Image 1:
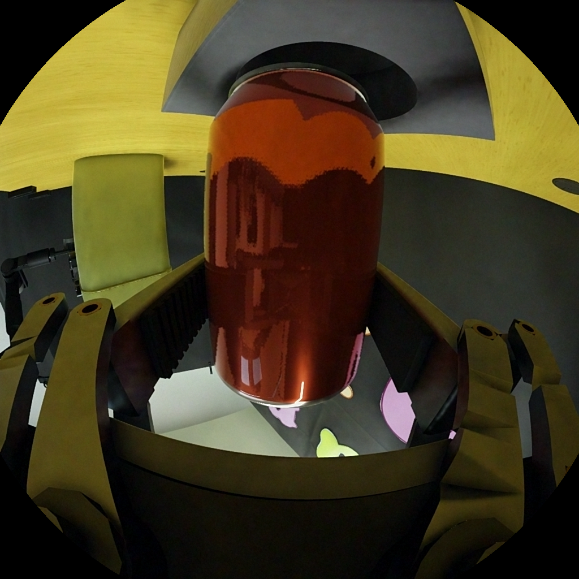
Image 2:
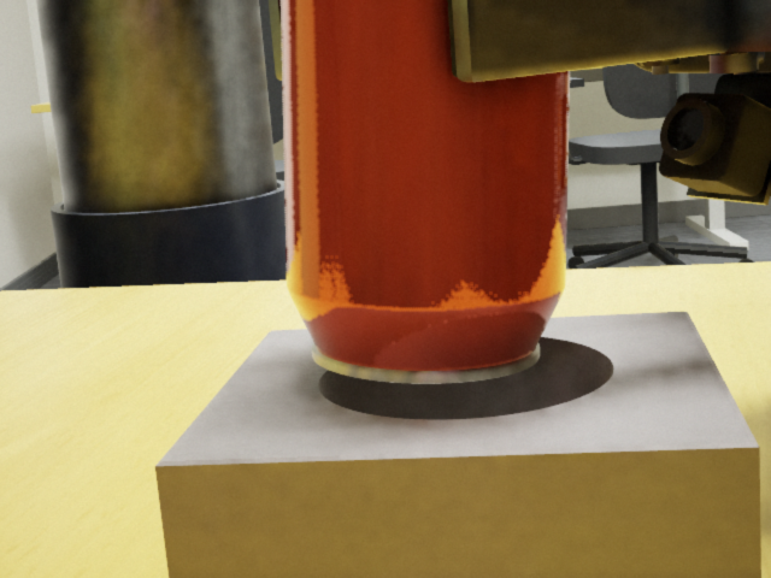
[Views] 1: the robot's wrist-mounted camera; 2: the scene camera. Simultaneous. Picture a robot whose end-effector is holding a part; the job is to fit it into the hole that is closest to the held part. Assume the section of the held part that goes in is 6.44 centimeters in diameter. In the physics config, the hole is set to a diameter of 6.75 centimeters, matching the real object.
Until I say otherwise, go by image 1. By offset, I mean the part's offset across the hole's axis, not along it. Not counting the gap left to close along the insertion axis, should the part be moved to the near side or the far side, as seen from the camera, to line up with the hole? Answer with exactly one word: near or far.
near
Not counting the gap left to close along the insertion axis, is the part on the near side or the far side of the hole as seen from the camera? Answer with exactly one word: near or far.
far
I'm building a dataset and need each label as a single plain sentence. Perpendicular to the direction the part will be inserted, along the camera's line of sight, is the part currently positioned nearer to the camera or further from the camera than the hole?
It is positioned further from the camera.
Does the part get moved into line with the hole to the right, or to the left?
right
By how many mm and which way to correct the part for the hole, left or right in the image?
10.5 mm right
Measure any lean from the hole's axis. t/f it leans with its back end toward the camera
true
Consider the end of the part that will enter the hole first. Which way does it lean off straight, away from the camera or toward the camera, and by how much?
Away from the camera, 4°
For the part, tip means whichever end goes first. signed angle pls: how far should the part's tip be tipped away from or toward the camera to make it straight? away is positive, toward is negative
-4°
